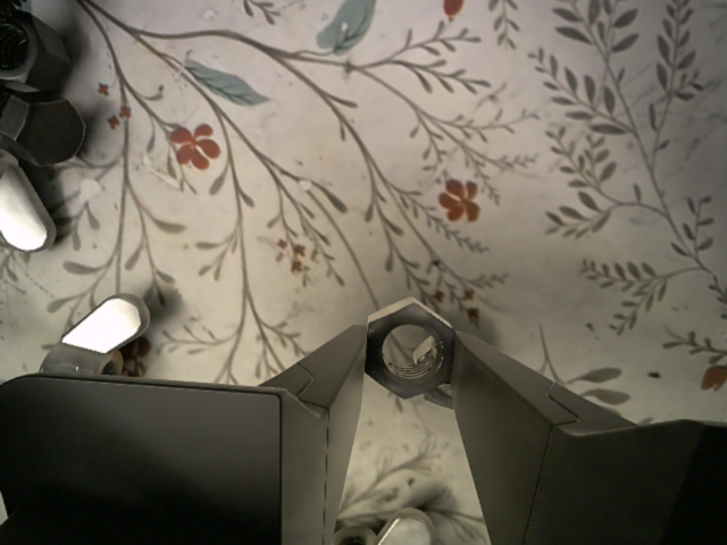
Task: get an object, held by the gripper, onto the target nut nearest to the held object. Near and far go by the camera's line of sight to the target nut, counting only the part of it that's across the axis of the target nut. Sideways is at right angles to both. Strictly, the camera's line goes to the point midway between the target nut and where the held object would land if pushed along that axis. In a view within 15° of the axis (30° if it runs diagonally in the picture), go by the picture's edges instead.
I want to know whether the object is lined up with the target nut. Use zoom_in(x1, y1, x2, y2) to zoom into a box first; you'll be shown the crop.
zoom_in(230, 160, 540, 470)
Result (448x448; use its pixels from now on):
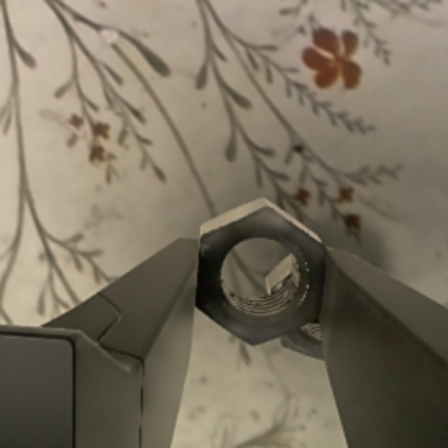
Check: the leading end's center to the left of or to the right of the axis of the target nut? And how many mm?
left, 8.3 mm
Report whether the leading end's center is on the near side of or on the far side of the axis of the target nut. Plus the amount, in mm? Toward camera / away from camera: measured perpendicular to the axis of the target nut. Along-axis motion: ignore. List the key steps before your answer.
Leading end at (255, 260), target nut at (327, 309)
Gap along the axis ≈ 10.1 mm
Pushed straight on, it lands at (250, 249)
Its miss has a component of 90.0 px to the near side
Scale that way ≈ 4.49 px/mm
Offset = 90.0 / 4.49 = 20.0 mm
=> near side, 20.0 mm
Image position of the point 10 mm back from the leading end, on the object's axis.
(259, 275)
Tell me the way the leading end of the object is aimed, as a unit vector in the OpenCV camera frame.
[0.02, -0.10, 0.99]
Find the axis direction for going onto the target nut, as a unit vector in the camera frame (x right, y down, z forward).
[0.00, -0.09, 1.00]
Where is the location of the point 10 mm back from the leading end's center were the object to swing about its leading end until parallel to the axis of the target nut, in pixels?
(260, 274)
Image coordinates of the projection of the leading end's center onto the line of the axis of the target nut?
(339, 326)
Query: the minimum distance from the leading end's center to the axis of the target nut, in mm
21.7 mm
